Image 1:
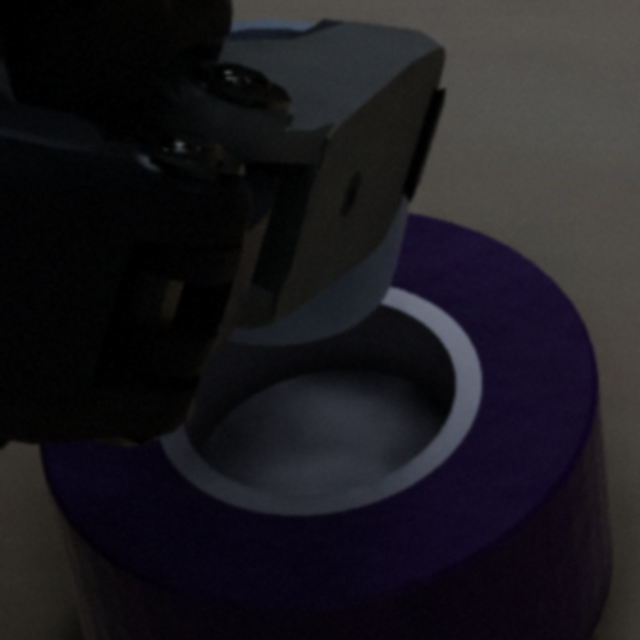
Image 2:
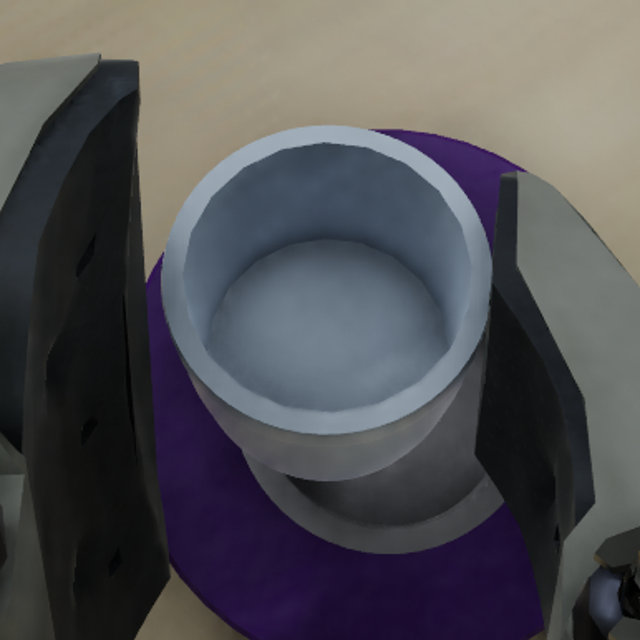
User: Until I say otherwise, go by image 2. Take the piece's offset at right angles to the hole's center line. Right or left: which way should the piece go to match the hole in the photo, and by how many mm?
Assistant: Right, 6.5 mm

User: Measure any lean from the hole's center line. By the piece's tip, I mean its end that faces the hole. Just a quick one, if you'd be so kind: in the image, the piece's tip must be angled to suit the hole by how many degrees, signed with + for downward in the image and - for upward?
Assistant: -13°

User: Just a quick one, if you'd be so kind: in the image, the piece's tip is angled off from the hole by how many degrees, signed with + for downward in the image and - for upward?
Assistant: +13°

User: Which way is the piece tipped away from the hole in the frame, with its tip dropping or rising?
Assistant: dropping

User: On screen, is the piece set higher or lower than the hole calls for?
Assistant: higher
